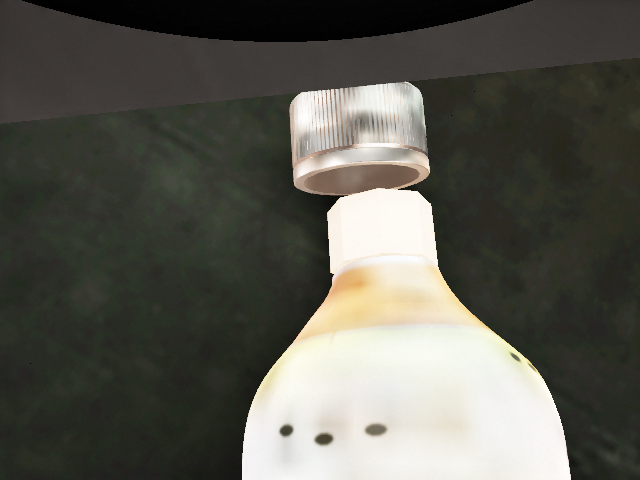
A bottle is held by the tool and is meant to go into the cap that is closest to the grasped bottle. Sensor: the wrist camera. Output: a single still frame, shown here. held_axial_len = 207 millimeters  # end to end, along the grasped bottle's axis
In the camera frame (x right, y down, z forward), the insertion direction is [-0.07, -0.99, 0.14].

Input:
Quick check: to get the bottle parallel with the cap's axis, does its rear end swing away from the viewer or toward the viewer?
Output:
Away
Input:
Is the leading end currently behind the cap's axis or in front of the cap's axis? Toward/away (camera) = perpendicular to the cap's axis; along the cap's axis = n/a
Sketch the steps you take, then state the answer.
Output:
Leading end at (378, 208), cap at (361, 179)
Gap along the axis ≈ 4.9 mm
Pushed straight in, it lands at (377, 188)
Its miss has a component of 10.6 px away from the viewer
Scale that way ≈ 0.93 px/mm
Offset = 10.6 / 0.93 = 11.4 mm
Answer: Behind
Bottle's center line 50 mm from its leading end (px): (396, 420)
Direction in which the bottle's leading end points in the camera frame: [-0.05, -0.95, 0.31]
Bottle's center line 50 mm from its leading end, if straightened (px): (395, 418)
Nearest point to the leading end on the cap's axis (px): (363, 200)
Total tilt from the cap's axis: 10 degrees
